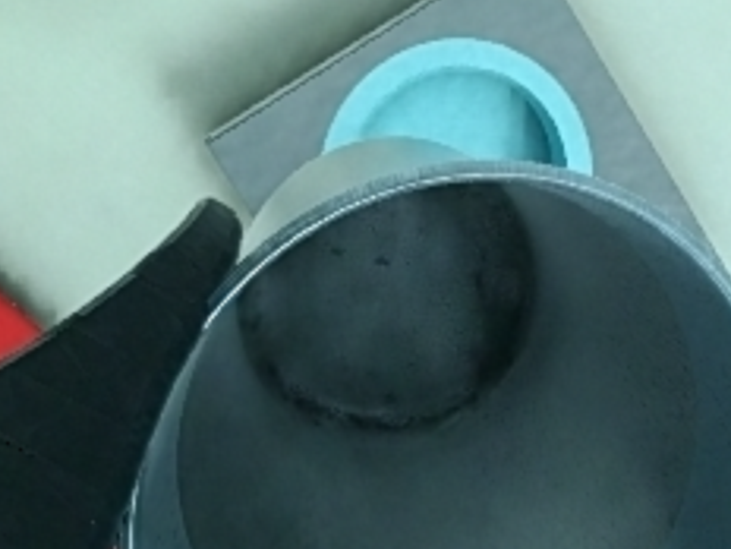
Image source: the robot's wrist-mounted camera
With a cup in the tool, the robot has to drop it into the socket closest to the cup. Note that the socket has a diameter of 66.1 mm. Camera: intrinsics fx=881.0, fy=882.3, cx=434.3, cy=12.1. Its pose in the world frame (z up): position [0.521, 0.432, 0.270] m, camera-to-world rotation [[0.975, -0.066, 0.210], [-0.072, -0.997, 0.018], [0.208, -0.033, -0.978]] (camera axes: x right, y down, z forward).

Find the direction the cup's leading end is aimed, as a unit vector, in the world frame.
[0.03, 0.05, -1.00]
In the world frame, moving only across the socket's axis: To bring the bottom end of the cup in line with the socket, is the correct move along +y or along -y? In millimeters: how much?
+y, 6 mm
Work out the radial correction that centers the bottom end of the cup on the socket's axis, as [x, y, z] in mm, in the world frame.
[33.5, 5.8, 0.0]
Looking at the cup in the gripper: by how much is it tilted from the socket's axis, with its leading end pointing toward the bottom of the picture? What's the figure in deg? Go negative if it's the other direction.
-3
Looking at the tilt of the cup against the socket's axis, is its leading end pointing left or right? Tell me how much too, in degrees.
right, 1°
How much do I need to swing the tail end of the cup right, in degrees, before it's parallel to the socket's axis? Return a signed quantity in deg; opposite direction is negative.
1
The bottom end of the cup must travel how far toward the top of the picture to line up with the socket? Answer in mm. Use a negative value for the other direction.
8
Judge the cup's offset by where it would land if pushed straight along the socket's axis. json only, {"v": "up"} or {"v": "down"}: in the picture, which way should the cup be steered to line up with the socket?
{"v": "up"}
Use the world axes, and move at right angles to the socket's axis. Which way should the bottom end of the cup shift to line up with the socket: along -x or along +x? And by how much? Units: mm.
+x, 34 mm
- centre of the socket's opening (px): (460, 179)
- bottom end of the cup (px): (388, 284)
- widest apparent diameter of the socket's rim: 231 px
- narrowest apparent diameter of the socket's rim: 219 px
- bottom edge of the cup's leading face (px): (387, 427)
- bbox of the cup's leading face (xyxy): [241, 140, 526, 428]
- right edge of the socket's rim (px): (568, 175)
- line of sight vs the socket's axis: 16°
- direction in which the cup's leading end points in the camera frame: [-0.18, -0.02, 0.98]
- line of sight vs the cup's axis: 20°
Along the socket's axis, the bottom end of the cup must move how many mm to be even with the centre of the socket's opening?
Can't tell exactly from this far: about 68 to 95 mm. A closer look would settle it.
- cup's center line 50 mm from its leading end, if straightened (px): (443, 377)
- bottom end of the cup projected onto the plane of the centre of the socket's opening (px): (346, 212)
